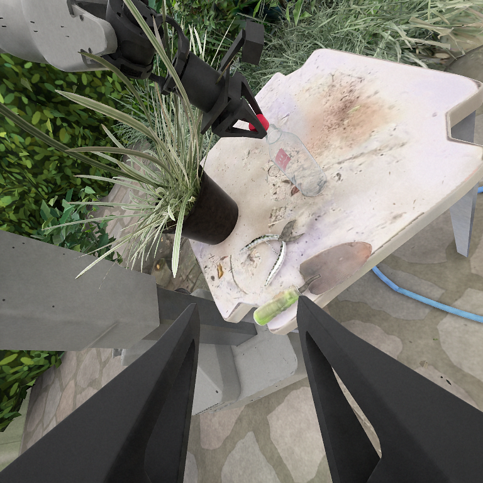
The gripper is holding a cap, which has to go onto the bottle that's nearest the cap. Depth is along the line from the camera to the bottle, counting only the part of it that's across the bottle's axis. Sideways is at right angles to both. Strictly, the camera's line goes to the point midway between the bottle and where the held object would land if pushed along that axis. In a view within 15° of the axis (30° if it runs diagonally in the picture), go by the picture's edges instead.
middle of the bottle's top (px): (268, 130)
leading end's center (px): (261, 128)
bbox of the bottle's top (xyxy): [262, 123, 275, 136]
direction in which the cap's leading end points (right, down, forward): [0.61, 0.35, 0.71]
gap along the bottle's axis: 8.8 mm
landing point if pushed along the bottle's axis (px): (264, 132)
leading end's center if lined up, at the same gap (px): (265, 126)

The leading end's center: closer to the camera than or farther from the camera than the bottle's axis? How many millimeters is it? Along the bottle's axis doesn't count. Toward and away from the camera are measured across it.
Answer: Hard to tell from this view: somewhere between 5.0 mm closer and 8.0 mm farther. I'd look again from closer, or from another side.

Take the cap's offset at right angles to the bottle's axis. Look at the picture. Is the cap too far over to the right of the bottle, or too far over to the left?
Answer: left

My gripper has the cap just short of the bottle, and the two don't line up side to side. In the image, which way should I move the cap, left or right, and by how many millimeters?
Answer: Right, 7.8 mm
